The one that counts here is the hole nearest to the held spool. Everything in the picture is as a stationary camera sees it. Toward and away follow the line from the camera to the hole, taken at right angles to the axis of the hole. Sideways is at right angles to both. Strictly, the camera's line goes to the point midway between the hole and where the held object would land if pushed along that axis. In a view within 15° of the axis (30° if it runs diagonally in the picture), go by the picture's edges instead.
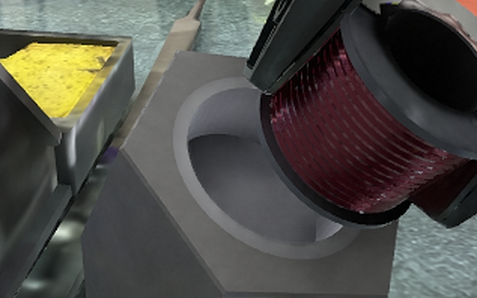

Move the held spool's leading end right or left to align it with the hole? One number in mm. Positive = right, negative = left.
-6.4

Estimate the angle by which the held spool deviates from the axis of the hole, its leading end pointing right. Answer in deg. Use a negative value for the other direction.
-8

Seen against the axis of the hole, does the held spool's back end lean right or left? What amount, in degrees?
8° right
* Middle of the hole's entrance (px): (271, 158)
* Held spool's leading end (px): (334, 141)
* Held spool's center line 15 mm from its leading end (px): (390, 96)
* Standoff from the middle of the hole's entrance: 9.4 mm
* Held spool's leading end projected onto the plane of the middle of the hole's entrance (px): (310, 170)
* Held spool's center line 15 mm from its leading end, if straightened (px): (378, 87)
